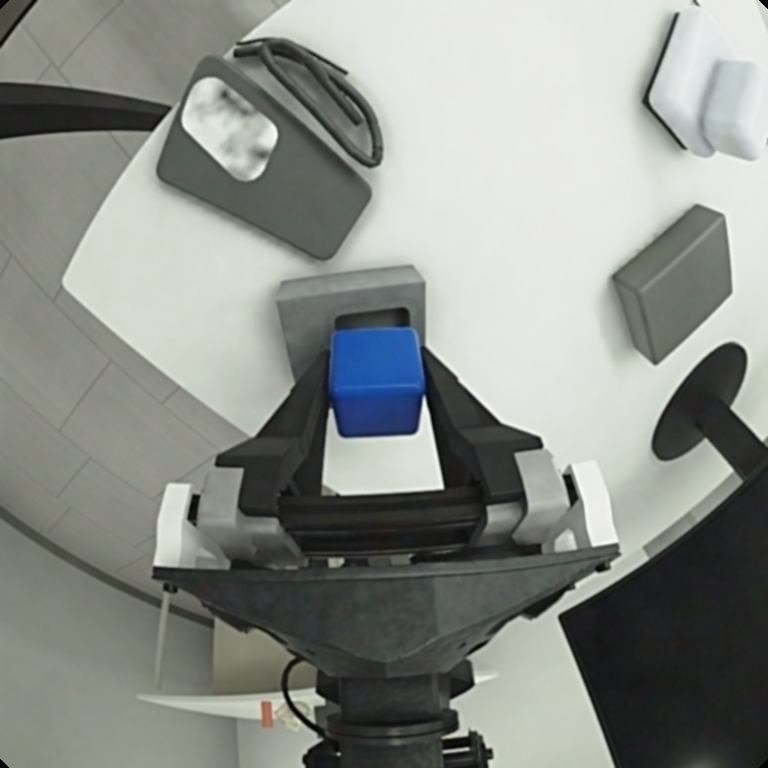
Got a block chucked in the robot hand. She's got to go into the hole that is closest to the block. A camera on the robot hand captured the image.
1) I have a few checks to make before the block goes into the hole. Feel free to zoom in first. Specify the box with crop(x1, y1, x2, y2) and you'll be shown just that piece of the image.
crop(280, 260, 460, 440)
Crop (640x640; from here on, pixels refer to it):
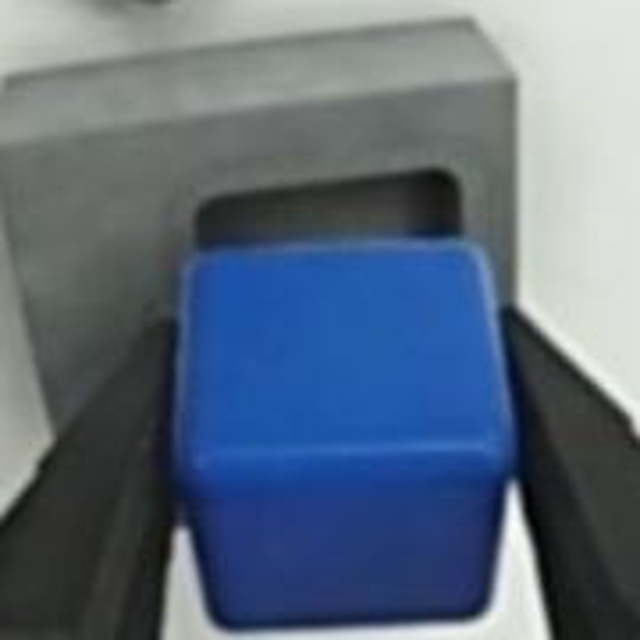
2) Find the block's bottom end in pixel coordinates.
[337, 335]
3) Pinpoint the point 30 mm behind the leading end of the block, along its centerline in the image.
[345, 502]
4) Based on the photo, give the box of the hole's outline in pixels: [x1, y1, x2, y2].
[189, 164, 466, 423]
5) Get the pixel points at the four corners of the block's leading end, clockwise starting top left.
[191, 244], [477, 232], [462, 415], [216, 425]
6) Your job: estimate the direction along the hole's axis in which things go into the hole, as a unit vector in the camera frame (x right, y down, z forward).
[-0.16, -0.58, 0.80]
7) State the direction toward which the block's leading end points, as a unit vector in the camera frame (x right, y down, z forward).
[-0.05, -0.78, 0.63]
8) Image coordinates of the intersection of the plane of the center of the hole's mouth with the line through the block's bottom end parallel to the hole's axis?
[320, 276]
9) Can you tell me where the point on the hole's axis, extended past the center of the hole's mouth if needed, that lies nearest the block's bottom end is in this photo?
[353, 358]
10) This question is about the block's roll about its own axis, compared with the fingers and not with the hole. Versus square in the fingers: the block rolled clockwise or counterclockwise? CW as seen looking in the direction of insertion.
clockwise
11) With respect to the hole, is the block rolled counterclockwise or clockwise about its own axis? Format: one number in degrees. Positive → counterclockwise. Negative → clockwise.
-1
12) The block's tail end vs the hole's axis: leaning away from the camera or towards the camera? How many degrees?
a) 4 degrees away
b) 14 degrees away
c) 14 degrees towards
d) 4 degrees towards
b
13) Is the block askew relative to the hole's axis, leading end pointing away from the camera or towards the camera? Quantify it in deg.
towards, 14 degrees
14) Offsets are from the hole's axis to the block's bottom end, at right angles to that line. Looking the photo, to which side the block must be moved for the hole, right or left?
Right
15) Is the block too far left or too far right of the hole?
left
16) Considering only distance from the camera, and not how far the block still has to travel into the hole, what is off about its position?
It is too close to the camera
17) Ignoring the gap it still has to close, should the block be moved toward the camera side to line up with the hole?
No
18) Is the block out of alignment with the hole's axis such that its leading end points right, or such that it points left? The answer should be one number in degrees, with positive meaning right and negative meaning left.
9
